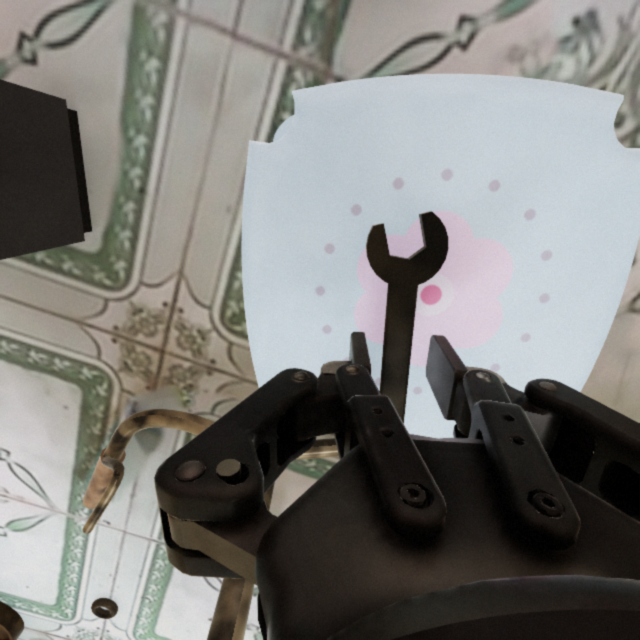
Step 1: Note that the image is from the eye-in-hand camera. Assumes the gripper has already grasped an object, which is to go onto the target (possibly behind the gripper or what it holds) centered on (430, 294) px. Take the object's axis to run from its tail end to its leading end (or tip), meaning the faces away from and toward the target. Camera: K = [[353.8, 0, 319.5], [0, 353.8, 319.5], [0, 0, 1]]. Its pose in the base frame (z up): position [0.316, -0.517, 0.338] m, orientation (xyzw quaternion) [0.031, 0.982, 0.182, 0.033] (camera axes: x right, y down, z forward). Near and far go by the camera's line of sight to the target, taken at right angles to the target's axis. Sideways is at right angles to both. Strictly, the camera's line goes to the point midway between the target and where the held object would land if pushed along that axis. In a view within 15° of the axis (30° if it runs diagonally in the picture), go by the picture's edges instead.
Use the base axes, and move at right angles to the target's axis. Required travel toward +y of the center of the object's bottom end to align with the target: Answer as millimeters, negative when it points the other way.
-22.2

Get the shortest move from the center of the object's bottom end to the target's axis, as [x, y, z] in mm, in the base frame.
[-24.0, -22.2, 0.0]

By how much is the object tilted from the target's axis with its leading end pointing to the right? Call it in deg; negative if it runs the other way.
-2

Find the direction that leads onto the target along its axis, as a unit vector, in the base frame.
[0.00, 0.00, -1.00]

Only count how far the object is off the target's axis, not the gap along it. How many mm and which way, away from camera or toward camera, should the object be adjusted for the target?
9.6 mm toward the camera.

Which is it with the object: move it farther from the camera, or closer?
Move it closer to the camera, 9.6 mm.

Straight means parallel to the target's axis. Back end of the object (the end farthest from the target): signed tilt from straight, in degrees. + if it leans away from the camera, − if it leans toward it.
-3°

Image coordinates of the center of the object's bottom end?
(396, 363)

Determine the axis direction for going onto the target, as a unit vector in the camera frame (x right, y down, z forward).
[0.05, -0.36, 0.93]

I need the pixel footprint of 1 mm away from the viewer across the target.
1.7

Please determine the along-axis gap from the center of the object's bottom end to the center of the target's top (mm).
36.5 mm

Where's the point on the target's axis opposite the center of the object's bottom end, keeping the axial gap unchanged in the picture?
(450, 317)

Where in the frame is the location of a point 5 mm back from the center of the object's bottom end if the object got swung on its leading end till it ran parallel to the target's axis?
(397, 368)

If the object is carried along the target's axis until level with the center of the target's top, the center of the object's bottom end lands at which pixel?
(387, 333)
